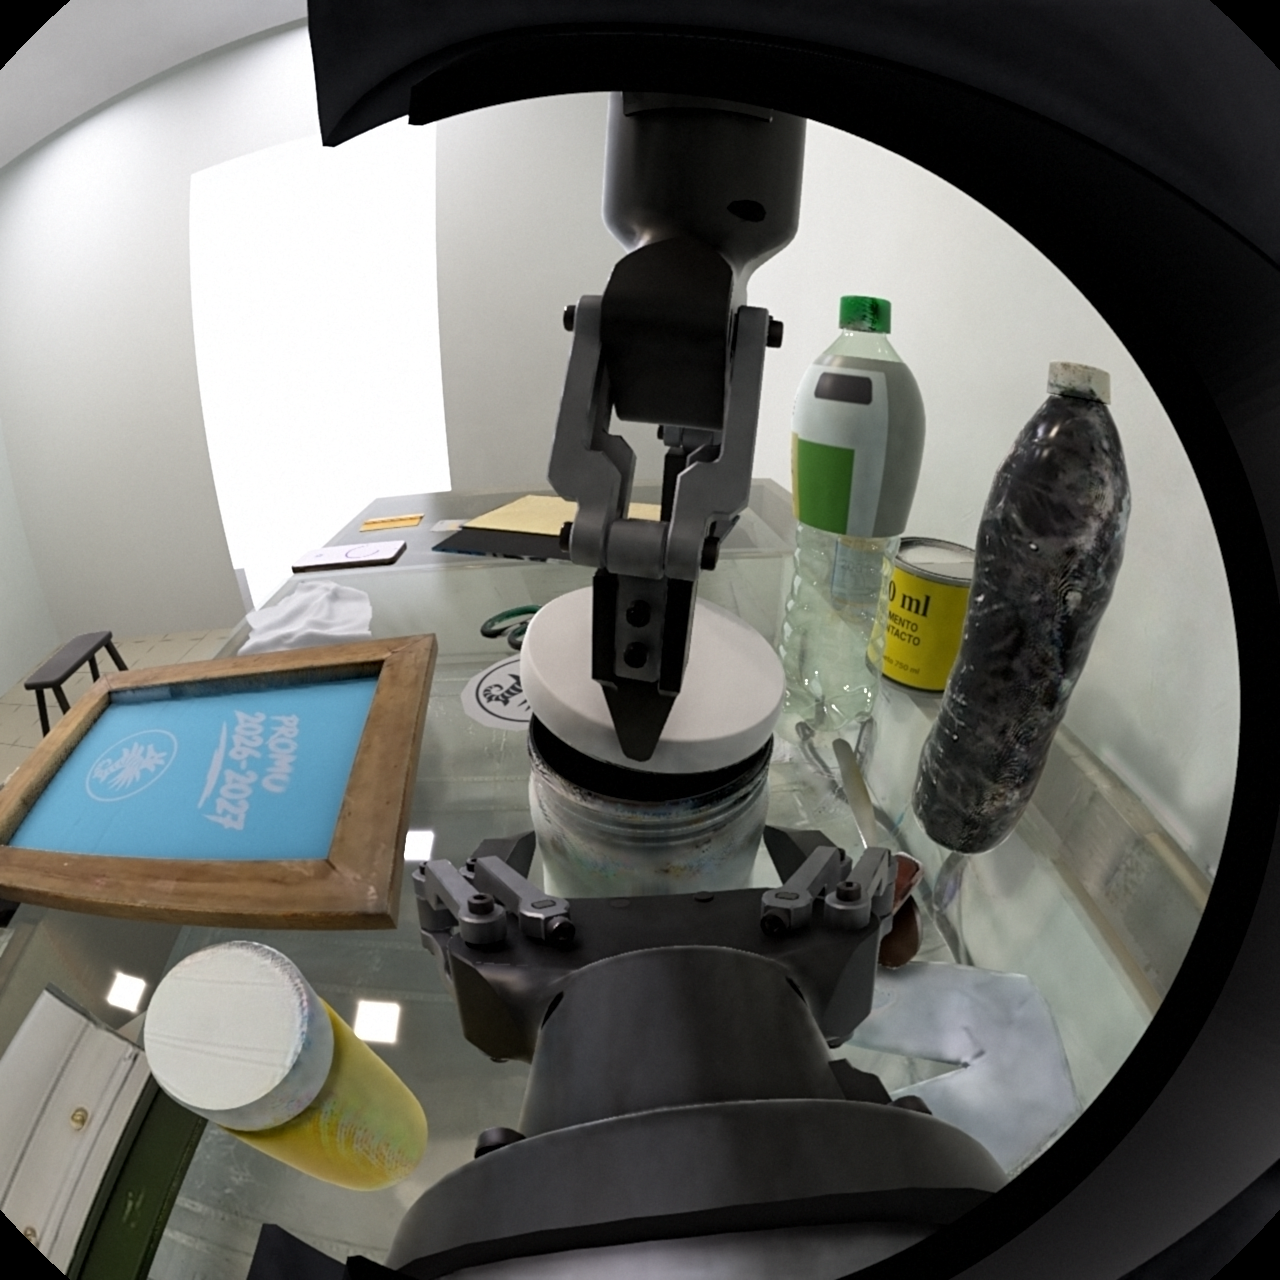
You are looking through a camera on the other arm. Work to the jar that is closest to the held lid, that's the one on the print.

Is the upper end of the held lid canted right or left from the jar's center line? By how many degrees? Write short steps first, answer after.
Lower end at [651, 678]
10 mm back along its center line: [657, 654]
If it were straight, that would be at [652, 652]
The difference has a component of 5.5 px right
At about 3.09 px/mm, that's 5.5 / 3.09 = 1.8 mm
Its upper end leans asin(1.8 / 10) = 10° that way, so its lower end points left
Final answer: right, 10°
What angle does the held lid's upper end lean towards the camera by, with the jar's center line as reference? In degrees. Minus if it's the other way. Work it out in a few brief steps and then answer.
If it were straight, the held lid would be seen about 58° from end-on
It's seen about 53° from end-on
Its upper end leans 58 - 53 = 5° closer to the camera, so its lower end points farther from the camera
Final answer: 5
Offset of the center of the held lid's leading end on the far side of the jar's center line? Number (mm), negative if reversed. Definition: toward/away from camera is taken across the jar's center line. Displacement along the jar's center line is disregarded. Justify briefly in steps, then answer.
Lower end at [651, 678], jar at [650, 718]
Gap along the axis ≈ 16.1 mm
Pushed straight on, it lands at [651, 718]
Its miss has a component of 0.8 px farther from the camera
Scale that way ≈ 1.68 px/mm
Offset = 0.8 / 1.68 = 0.5 mm
Final answer: 0.5
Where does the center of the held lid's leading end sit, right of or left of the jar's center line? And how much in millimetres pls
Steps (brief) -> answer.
Lower end at [651, 678], jar at [650, 718]
Gap along the axis ≈ 16.1 mm
Pushed straight on, it lands at [651, 718]
Its miss has a component of 1.3 px right
Scale that way ≈ 2.88 px/mm
Offset = 1.3 / 2.88 = 0.5 mm
Final answer: right, 0.5 mm
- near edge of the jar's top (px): [649, 805]
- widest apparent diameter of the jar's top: 244 px
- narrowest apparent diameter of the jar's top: 146 px
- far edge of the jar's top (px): [650, 657]
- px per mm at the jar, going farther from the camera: 1.7
